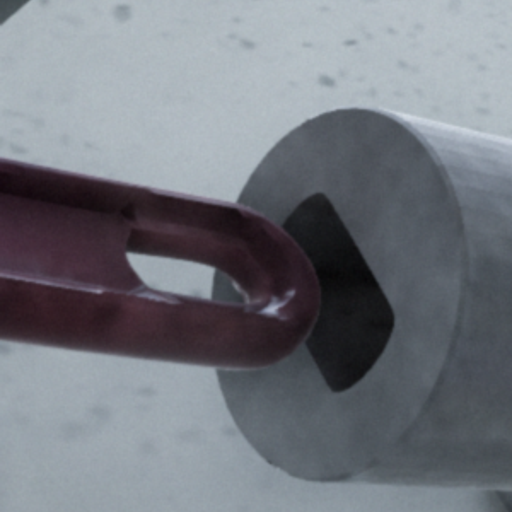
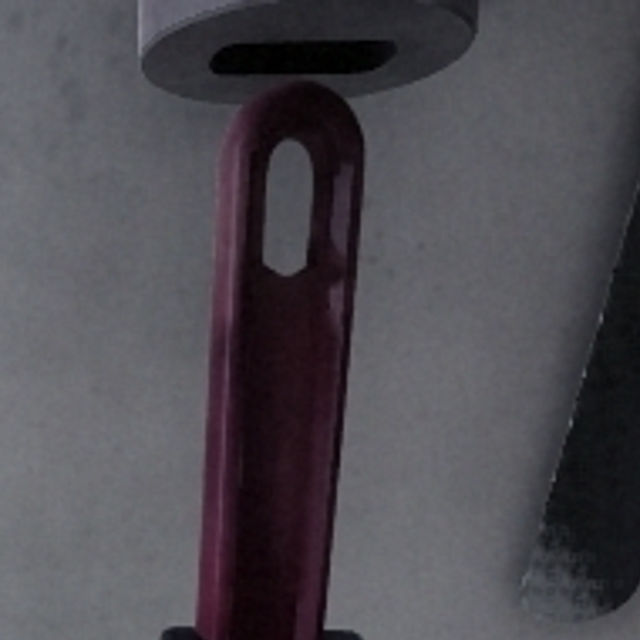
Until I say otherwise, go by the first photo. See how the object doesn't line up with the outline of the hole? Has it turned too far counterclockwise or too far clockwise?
clockwise

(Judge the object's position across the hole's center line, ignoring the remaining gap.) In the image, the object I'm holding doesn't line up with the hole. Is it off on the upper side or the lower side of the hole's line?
lower

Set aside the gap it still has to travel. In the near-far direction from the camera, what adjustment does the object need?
Move it nearer the camera.

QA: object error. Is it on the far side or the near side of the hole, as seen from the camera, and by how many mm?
Far side, 1.2 mm
